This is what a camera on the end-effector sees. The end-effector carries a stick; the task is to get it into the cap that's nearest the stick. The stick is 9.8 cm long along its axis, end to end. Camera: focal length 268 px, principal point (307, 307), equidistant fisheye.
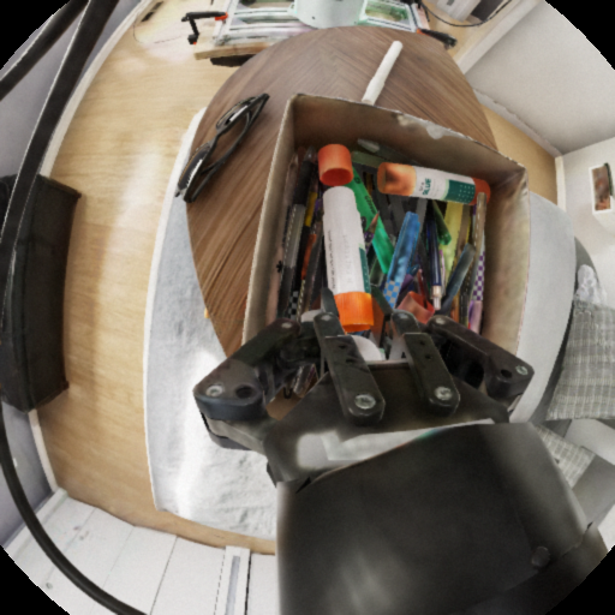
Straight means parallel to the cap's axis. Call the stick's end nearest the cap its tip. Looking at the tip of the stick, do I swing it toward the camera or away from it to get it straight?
Toward
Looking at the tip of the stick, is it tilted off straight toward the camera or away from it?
Away
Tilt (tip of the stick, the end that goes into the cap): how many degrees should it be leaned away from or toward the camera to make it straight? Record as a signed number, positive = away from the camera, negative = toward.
-8°
